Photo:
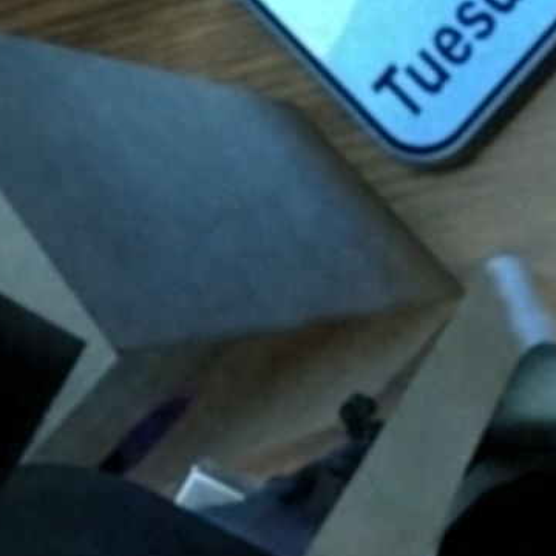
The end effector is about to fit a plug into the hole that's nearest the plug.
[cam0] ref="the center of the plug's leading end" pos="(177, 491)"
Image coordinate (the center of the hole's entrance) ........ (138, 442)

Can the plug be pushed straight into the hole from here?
No. Swing the plug's back end 26° left and 23° closer to the camera, pivoting on its leading end. Then slide it straight in.
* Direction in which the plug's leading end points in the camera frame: [-0.86, -0.49, -0.13]
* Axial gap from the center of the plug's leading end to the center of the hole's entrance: 6.0 mm
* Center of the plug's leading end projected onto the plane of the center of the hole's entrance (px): (142, 441)
